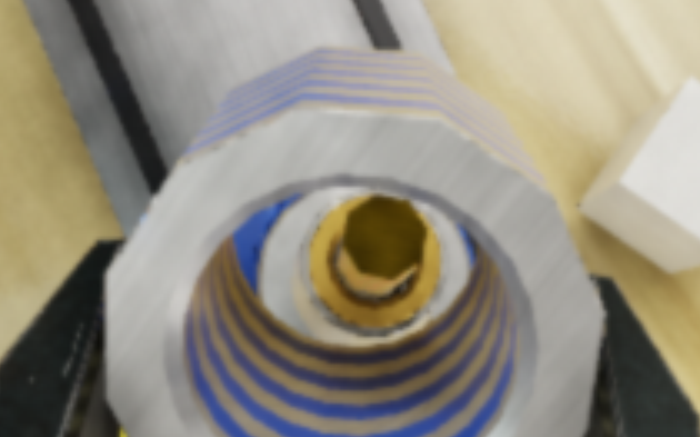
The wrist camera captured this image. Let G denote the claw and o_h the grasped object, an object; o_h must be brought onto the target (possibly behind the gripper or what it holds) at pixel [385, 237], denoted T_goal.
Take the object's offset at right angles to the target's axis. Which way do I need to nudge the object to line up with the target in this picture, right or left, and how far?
Right, 4.2 mm
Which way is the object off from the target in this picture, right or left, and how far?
Left, 4.2 mm
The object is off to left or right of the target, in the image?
Left
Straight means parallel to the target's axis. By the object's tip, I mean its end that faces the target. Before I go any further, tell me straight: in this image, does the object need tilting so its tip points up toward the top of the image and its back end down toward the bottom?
No
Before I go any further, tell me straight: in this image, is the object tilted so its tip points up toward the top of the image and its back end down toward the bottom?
Yes
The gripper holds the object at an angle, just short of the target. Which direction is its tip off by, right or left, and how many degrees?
Right, 2 degrees
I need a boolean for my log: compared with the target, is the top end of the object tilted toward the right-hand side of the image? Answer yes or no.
no
